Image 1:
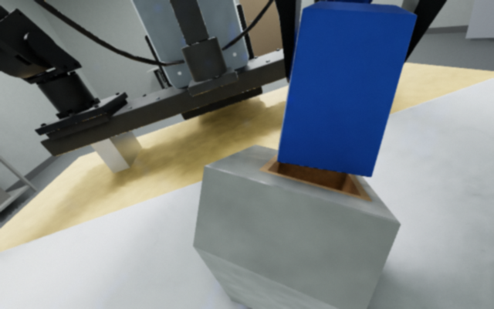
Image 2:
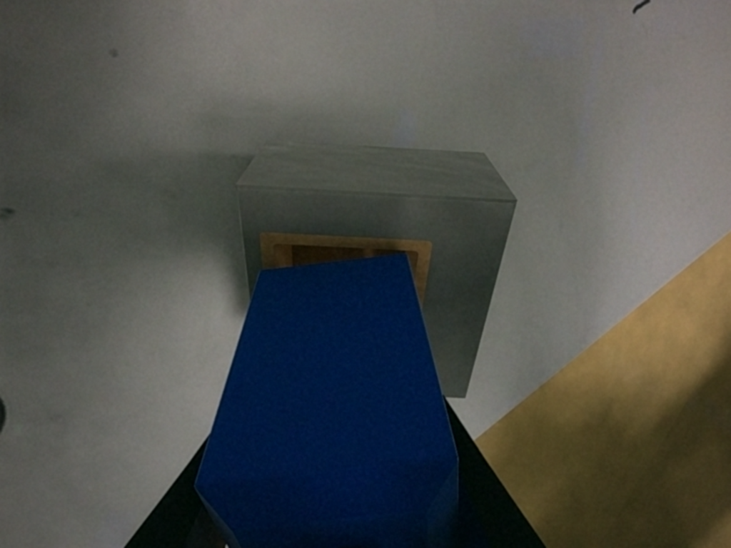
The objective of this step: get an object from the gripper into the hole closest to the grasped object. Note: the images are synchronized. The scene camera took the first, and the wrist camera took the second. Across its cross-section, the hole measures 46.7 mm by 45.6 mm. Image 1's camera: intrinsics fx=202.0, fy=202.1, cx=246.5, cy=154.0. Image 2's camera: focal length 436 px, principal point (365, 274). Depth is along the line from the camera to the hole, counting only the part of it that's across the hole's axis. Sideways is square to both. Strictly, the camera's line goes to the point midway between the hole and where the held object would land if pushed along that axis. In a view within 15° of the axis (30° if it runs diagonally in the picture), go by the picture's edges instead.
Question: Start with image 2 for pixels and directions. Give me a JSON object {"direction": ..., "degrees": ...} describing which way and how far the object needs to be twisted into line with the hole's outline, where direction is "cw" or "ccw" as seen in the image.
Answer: {"direction": "cw", "degrees": 9.3}
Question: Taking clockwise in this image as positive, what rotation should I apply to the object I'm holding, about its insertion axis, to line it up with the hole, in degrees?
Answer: +9.3°
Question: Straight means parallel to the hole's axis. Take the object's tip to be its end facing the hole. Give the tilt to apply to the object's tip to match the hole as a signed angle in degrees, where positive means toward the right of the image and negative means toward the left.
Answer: +3.0°
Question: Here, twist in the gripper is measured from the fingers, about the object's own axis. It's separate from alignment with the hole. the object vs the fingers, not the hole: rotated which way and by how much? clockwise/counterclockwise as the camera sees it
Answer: counterclockwise, 8.7°
